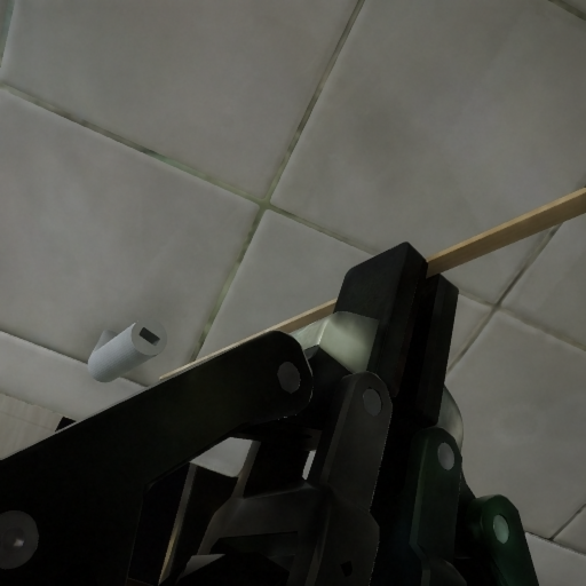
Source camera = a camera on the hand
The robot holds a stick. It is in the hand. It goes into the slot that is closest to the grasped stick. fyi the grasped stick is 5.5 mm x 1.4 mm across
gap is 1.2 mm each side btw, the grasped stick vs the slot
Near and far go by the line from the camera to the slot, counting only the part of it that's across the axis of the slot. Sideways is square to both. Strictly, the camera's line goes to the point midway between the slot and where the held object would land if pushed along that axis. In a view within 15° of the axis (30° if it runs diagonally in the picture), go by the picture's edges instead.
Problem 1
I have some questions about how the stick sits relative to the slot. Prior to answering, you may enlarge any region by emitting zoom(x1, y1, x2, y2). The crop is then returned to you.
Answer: zoom(80, 270, 260, 450)
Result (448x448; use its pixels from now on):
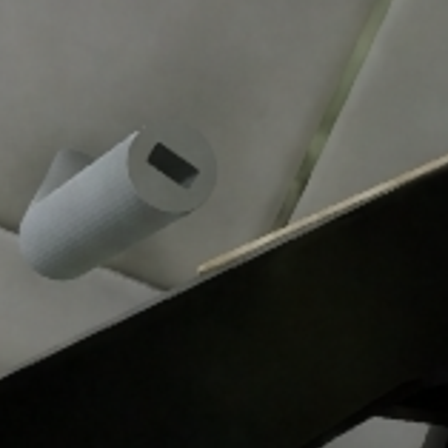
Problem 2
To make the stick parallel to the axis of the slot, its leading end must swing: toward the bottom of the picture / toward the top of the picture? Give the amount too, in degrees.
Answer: Can't tell exactly from this view: somewhere between 14° up and 25° down. I'd look again from closer, or from another side.
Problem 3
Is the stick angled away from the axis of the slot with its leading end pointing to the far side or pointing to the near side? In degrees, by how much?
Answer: Hard to tell from this view: probably between 10° to the near side and 30° to the far side. I'd look again from closer, or from another side.
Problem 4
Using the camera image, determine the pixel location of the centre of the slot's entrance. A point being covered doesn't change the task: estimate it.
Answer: [173, 166]
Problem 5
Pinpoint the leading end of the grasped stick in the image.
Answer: [214, 275]
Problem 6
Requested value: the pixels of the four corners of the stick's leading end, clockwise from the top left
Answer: [199, 264], [231, 277], [229, 286], [197, 273]
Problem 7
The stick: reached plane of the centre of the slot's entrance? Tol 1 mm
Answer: No
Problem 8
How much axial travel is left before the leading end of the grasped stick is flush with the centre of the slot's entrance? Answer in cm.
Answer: 0.33 cm
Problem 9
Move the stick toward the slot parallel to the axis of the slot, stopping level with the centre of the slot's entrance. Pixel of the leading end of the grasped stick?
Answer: [205, 279]
